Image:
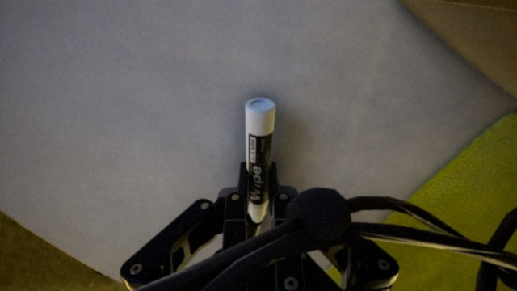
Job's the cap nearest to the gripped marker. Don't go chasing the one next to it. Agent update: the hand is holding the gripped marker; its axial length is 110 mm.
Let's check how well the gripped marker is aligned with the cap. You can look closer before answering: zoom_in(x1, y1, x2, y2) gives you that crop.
zoom_in(230, 160, 330, 260)
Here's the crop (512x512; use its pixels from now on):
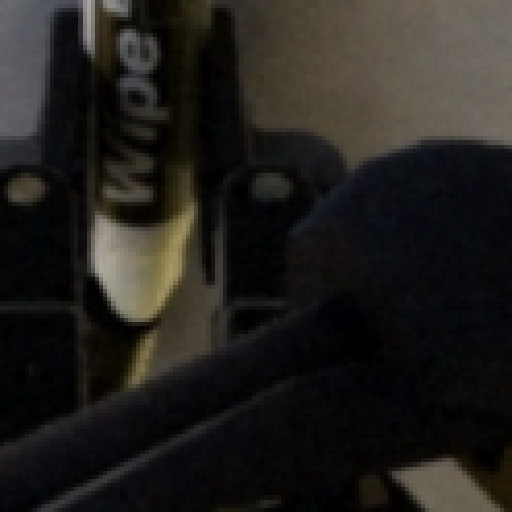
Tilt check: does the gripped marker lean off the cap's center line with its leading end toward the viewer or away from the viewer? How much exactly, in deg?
Away, 10 deg
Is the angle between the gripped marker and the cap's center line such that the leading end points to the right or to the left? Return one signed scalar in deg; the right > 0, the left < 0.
13
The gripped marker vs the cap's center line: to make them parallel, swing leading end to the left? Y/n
Yes
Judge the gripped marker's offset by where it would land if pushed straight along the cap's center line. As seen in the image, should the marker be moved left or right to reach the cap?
Left
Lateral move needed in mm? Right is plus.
-2.5 mm
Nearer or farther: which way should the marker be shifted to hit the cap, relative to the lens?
Farther
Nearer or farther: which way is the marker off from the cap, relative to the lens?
Nearer
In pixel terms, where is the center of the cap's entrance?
(120, 302)
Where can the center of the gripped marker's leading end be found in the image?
(137, 302)
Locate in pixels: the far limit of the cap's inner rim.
(132, 274)
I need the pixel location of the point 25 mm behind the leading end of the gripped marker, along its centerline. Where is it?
(140, 199)
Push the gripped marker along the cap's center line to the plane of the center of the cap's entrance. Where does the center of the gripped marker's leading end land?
(131, 315)
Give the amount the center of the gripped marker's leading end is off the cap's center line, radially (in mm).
3.0 mm
